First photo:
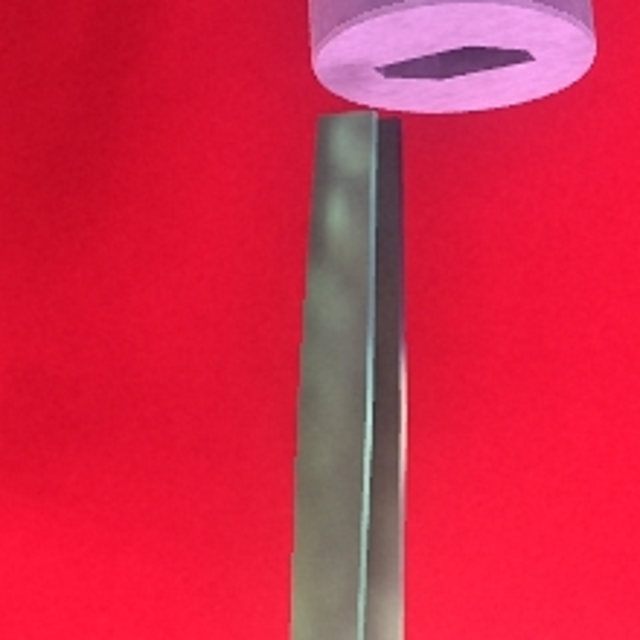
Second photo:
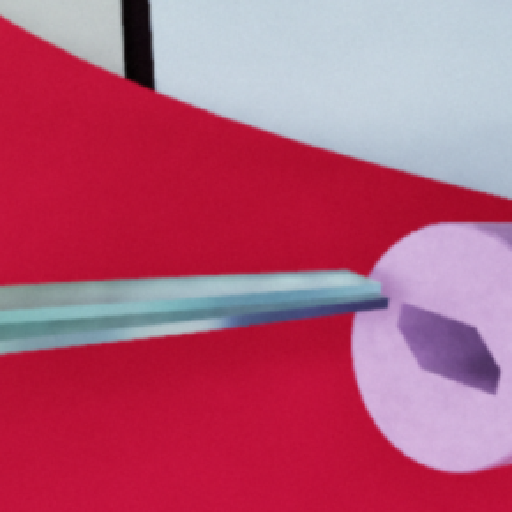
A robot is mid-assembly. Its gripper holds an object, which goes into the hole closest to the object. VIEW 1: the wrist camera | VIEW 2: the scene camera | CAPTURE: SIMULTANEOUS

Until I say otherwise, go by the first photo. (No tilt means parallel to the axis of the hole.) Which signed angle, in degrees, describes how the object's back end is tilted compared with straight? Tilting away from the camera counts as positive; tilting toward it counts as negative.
+7°
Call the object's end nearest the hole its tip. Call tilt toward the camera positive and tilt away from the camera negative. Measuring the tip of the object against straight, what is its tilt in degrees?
+7°
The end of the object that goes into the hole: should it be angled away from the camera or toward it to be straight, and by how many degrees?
Away from the camera, 7°
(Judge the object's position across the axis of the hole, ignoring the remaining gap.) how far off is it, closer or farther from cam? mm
closer, 0.7 mm
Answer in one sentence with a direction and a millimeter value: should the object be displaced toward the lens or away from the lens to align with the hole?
It should be displaced 0.7 mm away from the lens.
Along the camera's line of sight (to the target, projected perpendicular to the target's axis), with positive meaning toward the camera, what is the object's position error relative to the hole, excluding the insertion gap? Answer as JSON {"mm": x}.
{"mm": 0.7}
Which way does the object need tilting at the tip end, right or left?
Left
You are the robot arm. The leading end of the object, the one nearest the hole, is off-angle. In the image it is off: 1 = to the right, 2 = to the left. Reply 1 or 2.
1
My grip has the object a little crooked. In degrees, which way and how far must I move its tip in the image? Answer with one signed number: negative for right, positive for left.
5°
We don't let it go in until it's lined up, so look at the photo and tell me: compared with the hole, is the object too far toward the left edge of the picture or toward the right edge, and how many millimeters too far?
Toward the left edge, 7.9 mm
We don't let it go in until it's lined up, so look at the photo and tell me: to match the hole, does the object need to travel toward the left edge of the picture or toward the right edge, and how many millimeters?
Toward the right edge, 7.9 mm
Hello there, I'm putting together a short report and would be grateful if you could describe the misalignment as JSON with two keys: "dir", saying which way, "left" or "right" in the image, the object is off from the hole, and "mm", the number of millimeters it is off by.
{"dir": "left", "mm": 7.9}
